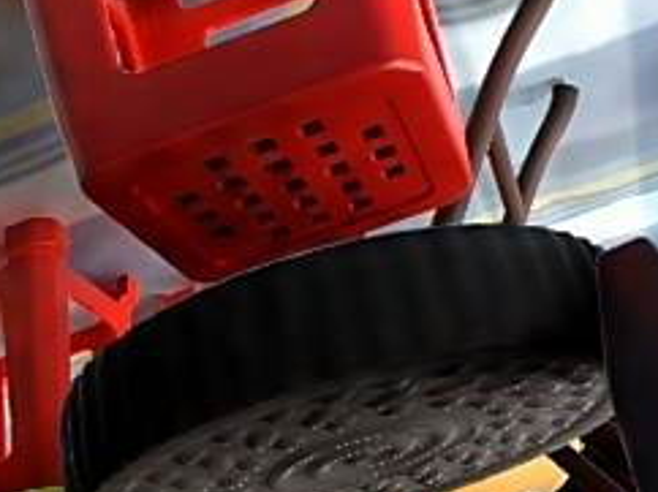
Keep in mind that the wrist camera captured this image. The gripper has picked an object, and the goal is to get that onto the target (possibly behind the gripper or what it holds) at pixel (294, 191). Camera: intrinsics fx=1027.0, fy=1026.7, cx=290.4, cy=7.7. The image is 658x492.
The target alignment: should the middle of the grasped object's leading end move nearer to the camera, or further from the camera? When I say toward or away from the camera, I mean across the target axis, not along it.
Nearer
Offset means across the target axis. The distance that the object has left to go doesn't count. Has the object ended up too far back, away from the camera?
Yes
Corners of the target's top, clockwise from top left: [57, 183], [425, 48], [483, 196], [199, 295]
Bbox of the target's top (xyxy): [57, 48, 483, 295]
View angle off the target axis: 64 degrees
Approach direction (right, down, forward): [-0.22, -0.78, 0.58]
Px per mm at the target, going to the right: 12.0
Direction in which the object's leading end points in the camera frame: [-0.22, -0.78, 0.59]
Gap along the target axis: 12.3 mm
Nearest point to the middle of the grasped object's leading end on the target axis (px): [331, 334]
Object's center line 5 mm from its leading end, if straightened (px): [360, 415]
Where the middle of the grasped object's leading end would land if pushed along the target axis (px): [308, 215]
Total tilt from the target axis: 1 degree
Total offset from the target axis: 5.3 mm
